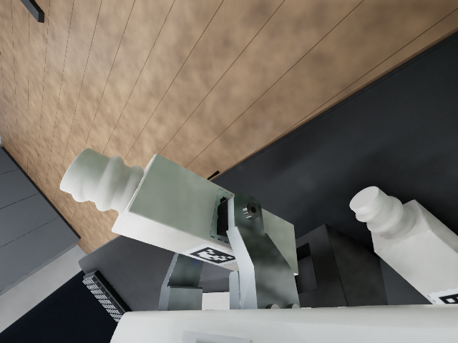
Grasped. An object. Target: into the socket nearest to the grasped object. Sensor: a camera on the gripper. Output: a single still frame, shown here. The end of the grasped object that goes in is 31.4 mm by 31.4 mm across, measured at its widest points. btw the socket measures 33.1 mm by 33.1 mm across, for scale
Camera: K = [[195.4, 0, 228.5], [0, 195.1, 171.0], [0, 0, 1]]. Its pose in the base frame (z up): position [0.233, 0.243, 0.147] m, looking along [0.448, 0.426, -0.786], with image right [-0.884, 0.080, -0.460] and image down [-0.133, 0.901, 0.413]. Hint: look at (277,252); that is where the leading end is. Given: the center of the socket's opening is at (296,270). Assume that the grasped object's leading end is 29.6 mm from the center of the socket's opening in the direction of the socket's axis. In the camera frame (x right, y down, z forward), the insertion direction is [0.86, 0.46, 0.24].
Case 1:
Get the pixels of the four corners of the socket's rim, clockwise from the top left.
(280,256), (308,242), (317,288), (283,298)
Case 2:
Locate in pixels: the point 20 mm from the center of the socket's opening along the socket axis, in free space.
(275,261)
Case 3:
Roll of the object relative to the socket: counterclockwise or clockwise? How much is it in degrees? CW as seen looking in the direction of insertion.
Clockwise, 8°
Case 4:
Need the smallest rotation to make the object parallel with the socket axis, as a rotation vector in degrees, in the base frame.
[2, 7, 7]
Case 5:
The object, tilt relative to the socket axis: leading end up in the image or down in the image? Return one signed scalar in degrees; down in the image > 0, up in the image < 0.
-1
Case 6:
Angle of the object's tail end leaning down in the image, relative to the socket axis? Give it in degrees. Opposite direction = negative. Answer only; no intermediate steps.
+1
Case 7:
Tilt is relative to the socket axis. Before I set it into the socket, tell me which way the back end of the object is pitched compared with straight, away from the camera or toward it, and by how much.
Toward the camera by 10°
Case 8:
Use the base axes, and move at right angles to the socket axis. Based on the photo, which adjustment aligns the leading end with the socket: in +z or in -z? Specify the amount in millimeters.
-z, 2 mm
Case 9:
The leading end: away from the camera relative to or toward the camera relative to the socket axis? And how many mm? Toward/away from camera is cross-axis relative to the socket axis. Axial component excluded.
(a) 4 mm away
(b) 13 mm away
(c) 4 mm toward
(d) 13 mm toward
d
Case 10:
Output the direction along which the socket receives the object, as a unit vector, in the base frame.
[-0.71, 0.58, -0.39]
